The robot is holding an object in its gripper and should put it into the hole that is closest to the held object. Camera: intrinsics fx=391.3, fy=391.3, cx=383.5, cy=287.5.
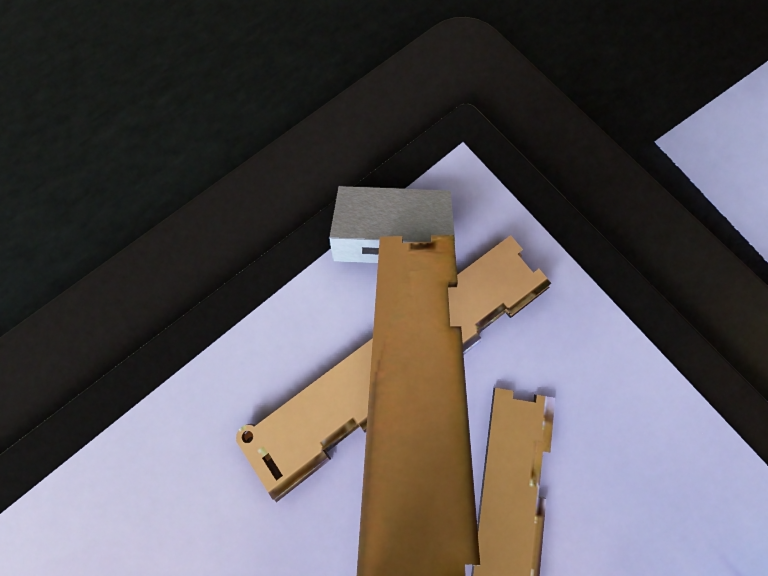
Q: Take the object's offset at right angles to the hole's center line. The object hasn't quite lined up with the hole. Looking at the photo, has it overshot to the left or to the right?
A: It has overshot to the right.

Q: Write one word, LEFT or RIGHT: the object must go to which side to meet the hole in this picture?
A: LEFT

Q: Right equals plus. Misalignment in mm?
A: 7.0 mm

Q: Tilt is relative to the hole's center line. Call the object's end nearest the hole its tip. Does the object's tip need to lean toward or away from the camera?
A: It needs to lean away from the camera.

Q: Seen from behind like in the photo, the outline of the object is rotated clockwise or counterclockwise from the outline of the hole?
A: counterclockwise

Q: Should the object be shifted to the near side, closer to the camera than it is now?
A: No

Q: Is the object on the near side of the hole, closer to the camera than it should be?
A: Yes

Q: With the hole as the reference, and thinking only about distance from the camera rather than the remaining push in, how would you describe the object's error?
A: Closer to the camera than the target
